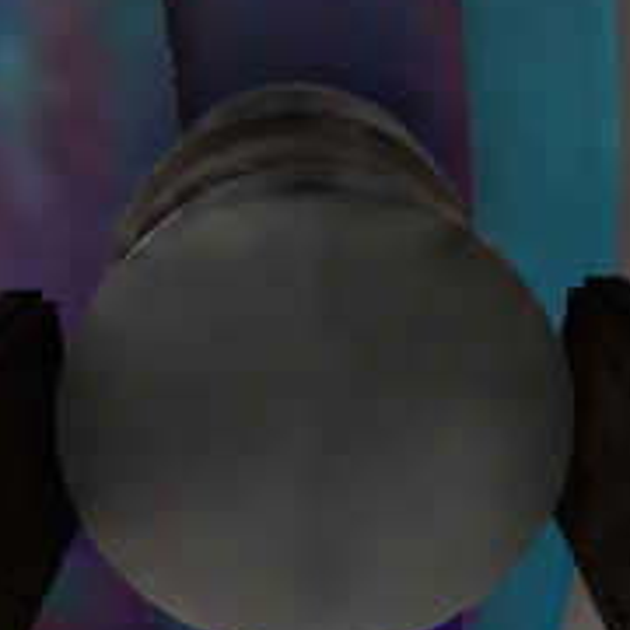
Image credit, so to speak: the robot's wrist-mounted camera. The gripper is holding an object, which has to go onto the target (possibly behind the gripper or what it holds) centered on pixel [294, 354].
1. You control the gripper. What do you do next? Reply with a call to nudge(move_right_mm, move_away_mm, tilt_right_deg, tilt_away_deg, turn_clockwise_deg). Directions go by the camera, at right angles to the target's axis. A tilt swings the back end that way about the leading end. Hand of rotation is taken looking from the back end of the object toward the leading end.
nudge(-2.2, -2.2, 1, 4, 0)

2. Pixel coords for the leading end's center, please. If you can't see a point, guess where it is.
(314, 391)

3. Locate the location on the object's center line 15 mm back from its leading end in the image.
(314, 456)

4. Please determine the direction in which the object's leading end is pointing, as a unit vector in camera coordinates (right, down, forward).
[0.05, -0.31, 0.95]

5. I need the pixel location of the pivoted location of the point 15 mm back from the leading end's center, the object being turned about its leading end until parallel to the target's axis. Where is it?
(316, 467)

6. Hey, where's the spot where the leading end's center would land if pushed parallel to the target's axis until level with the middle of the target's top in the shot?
(314, 371)

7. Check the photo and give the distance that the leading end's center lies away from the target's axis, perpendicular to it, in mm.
3.2 mm
